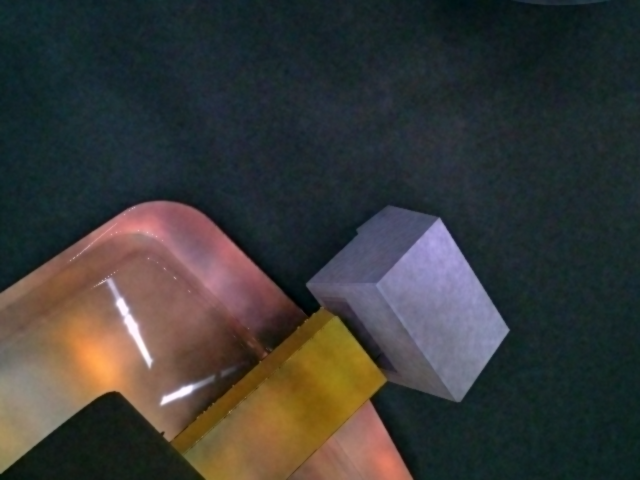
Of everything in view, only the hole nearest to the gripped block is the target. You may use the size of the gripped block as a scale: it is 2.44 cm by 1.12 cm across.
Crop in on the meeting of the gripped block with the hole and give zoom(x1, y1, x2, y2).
zoom(110, 160, 430, 480)
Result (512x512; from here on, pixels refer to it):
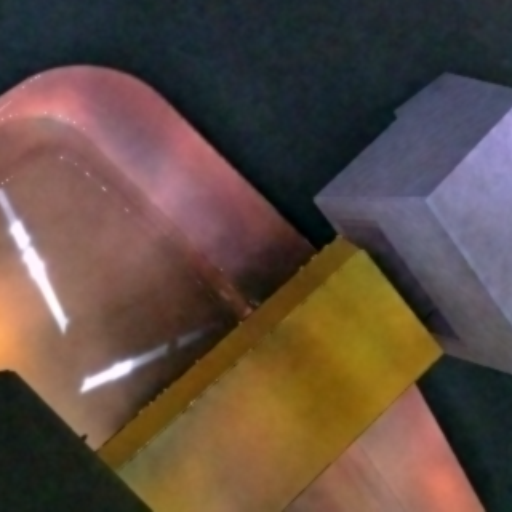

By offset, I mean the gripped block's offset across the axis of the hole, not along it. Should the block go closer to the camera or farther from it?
Farther

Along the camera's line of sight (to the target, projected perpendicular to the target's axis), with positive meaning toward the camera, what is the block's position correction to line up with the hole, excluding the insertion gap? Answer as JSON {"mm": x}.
{"mm": -2.3}

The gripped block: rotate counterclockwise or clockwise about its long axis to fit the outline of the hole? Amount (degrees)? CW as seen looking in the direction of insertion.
counterclockwise, 1 degree

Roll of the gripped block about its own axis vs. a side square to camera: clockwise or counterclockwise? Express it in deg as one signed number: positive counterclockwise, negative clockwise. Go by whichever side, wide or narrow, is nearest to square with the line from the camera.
-29

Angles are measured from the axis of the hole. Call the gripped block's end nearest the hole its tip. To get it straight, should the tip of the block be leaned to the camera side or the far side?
Lean it 13° to the far side.

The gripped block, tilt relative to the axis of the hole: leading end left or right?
right

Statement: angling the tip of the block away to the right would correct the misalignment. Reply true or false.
false

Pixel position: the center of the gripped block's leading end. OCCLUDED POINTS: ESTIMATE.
(391, 291)

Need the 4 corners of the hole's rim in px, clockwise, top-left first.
(340, 224), (378, 227), (460, 340), (417, 328)

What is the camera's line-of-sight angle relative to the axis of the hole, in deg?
69 degrees

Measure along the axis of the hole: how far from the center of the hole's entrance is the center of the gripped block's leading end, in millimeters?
3.3 mm

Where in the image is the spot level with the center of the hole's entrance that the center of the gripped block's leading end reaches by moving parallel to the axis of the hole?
(403, 278)

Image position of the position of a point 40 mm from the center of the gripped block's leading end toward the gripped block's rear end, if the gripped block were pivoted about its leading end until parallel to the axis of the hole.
(218, 485)

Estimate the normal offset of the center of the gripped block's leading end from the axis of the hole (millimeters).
2.3 mm
